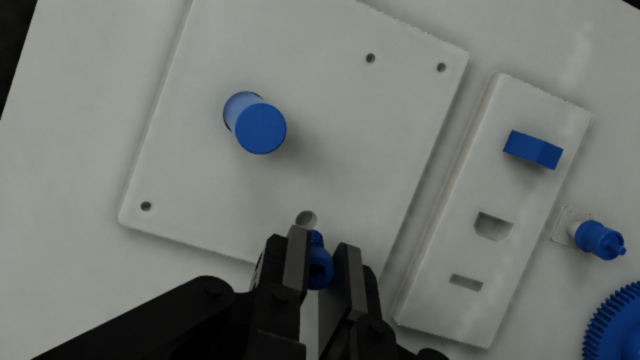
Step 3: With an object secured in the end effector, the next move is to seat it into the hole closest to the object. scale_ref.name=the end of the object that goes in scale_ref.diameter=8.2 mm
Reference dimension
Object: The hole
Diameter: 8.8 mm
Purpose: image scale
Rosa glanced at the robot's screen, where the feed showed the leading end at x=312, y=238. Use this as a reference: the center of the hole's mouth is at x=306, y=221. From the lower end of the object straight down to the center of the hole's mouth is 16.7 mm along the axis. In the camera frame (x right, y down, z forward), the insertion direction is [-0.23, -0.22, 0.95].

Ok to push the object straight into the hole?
No. Tilt the object's back end 10 degrees right and 5 degrees up in the image, pivoting on its leading end. Shift the object 1 mm right and 2 mm up in the image. Then push it straight in.
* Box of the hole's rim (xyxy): [295, 210, 317, 232]
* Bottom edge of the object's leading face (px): x=312, y=249
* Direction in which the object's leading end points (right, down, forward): [-0.05, -0.32, 0.95]
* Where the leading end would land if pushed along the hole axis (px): x=303, y=225
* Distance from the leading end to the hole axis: 2 mm
